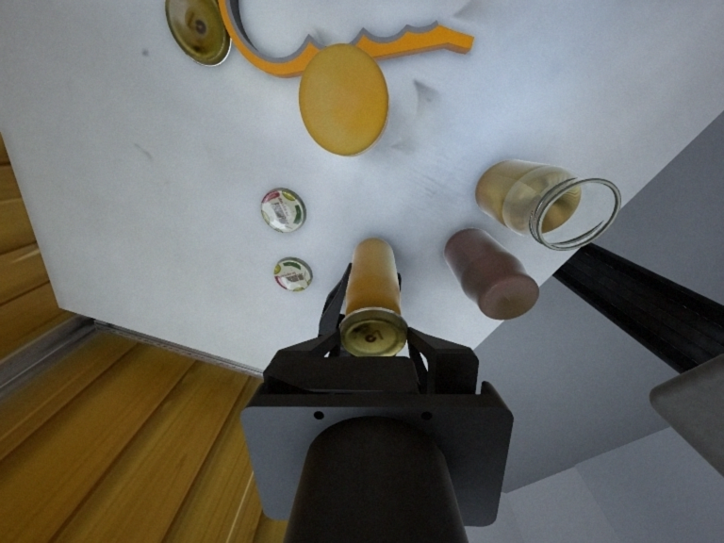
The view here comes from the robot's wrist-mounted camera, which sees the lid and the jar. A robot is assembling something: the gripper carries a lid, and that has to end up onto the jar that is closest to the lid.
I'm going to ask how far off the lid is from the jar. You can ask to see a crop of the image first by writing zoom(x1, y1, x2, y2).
zoom(320, 280, 420, 380)
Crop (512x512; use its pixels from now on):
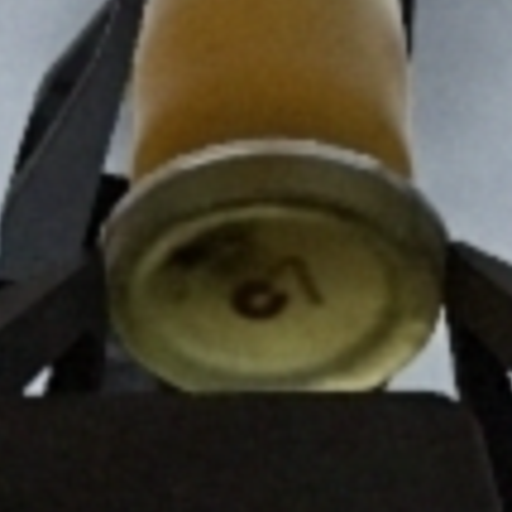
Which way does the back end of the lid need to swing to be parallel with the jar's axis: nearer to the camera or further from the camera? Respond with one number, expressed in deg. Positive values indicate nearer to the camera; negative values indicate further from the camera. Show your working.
If it were straight, the lid would be seen about 45° from end-on
It's seen about 49° from end-on
Its back end leans 49 - 45 = 4° further from the camera, so its leading end points nearer to the camera
=> 4
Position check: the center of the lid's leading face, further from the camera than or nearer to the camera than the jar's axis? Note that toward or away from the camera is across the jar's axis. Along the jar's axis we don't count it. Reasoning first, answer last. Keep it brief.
Leading end at (273, 262), jar at (271, 209)
Gap along the axis ≈ 15.3 mm
Pushed straight on, it lands at (274, 199)
Its miss has a component of 10.0 px nearer to the camera
Scale that way ≈ 4.25 px/mm
Offset = 10.0 / 4.25 = 2.4 mm
=> Nearer
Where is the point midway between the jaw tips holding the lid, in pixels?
(274, 280)
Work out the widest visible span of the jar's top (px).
267 px
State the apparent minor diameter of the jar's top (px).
202 px
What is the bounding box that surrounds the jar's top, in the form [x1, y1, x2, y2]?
[138, 102, 405, 304]
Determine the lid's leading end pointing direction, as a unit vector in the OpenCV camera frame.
[0.03, -0.57, 0.82]
